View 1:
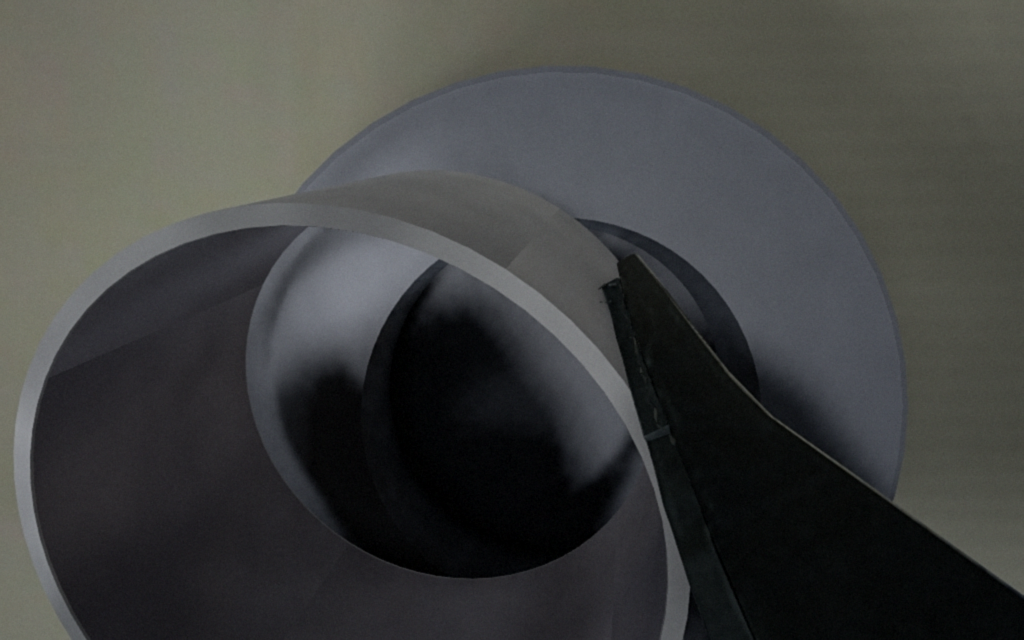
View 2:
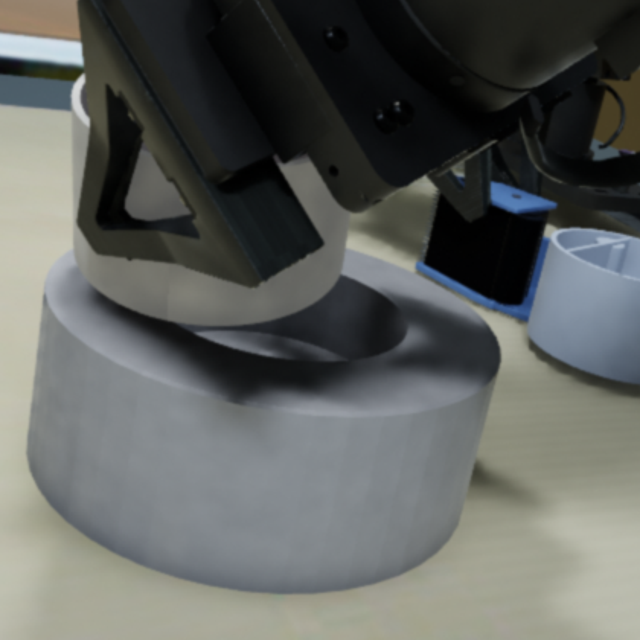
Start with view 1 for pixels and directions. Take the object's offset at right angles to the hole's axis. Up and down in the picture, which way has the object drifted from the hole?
Up
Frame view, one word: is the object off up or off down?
up
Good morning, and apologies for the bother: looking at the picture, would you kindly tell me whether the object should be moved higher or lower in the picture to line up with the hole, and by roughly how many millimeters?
Lower, by 7.4 mm
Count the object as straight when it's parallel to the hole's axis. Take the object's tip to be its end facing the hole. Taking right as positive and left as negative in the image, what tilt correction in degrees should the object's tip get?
-9°
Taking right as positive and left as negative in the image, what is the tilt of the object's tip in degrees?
9°
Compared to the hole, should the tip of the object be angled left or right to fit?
Left.
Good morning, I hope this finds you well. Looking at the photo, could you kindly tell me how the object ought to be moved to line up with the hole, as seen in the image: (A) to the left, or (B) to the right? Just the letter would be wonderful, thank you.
B
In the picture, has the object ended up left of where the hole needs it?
Yes
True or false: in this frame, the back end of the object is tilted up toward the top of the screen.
False
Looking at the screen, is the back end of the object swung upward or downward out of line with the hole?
downward
